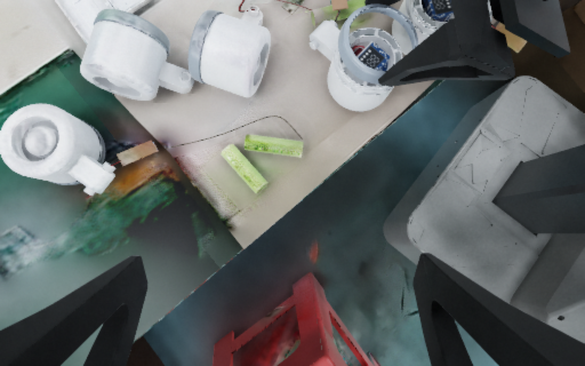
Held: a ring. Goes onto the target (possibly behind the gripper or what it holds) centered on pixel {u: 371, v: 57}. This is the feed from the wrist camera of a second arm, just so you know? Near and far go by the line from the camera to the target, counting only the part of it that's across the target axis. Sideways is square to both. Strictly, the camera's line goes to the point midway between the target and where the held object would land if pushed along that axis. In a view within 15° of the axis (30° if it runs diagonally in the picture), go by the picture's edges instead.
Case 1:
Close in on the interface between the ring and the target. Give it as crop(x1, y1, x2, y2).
crop(310, 0, 450, 140)
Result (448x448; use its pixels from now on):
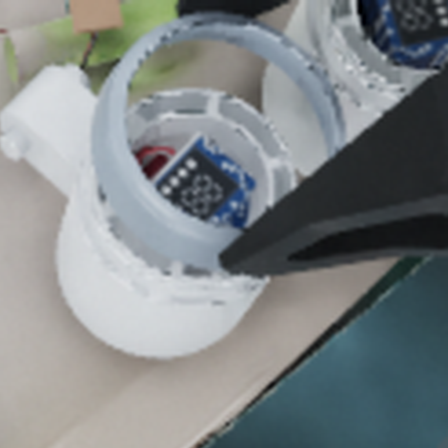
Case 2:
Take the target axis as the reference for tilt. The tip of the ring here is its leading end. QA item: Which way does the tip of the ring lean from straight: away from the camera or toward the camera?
The tip leans 3° toward the camera.
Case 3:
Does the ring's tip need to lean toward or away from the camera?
It needs to lean away from the camera.
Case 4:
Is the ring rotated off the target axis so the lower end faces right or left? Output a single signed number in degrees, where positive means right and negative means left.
-5
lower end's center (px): [213, 150]
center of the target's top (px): [196, 183]
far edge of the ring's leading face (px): [262, 50]
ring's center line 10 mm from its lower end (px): [229, 127]
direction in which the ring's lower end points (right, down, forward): [-0.13, 0.15, 0.98]
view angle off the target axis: 31°
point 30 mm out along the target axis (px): [229, 117]
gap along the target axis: 15.3 mm
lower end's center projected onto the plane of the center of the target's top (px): [197, 182]
